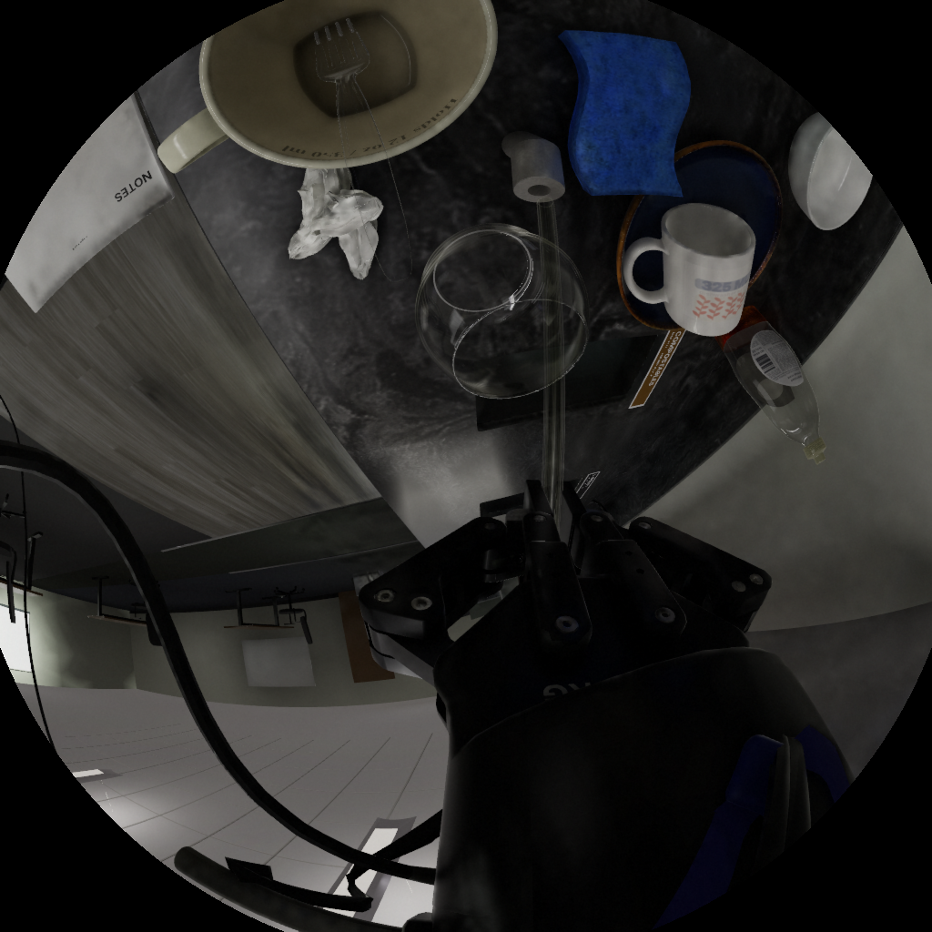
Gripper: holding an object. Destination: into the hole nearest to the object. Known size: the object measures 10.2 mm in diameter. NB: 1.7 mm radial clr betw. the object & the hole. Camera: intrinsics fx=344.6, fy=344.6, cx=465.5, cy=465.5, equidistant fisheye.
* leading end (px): (545, 202)
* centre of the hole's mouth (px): (539, 190)
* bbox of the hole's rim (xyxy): [527, 184, 550, 196]
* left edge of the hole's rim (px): (527, 191)
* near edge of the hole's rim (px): (538, 184)
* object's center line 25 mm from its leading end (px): (548, 233)
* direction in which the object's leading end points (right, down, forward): [0.03, -1.00, -0.02]
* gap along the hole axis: 10 mm
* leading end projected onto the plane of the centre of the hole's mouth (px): (543, 188)
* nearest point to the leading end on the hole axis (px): (540, 204)
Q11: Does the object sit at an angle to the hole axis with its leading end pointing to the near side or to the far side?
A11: far side
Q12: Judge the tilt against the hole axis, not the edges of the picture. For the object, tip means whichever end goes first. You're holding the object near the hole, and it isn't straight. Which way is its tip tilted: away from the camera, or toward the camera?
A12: away
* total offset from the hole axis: 4 mm
